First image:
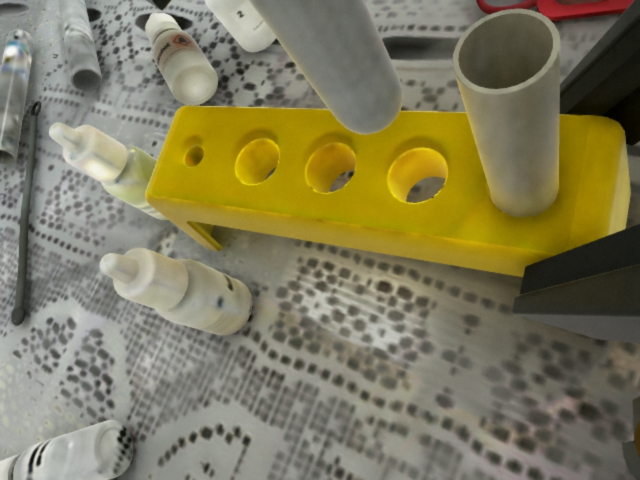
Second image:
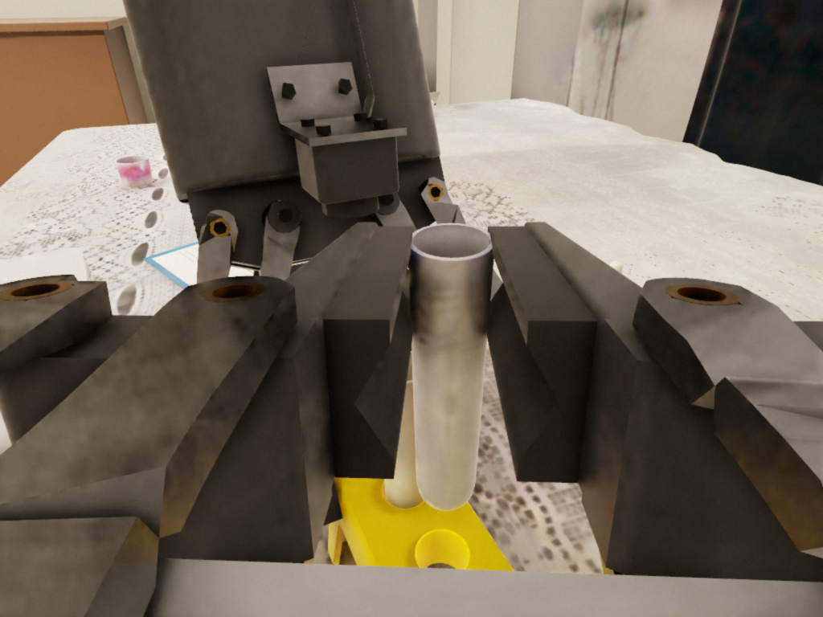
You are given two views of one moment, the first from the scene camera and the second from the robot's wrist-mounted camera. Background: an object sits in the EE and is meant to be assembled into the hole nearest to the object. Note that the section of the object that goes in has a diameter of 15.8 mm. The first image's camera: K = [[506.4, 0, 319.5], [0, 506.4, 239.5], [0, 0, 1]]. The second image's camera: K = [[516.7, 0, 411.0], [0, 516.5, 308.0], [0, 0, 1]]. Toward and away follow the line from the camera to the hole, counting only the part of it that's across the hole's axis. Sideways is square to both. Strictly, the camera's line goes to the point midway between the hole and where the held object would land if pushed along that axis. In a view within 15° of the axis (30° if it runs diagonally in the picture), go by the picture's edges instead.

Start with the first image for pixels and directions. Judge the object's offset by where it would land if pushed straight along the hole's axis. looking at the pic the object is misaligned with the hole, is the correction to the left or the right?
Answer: to the right

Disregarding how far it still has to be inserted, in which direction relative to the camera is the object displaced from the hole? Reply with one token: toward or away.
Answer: away

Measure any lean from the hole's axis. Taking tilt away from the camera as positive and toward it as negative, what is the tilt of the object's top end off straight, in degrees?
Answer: +1.5°

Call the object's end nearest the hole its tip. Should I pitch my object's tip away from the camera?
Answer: Yes.

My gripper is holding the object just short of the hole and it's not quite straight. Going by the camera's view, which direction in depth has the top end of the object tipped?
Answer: Away from the camera
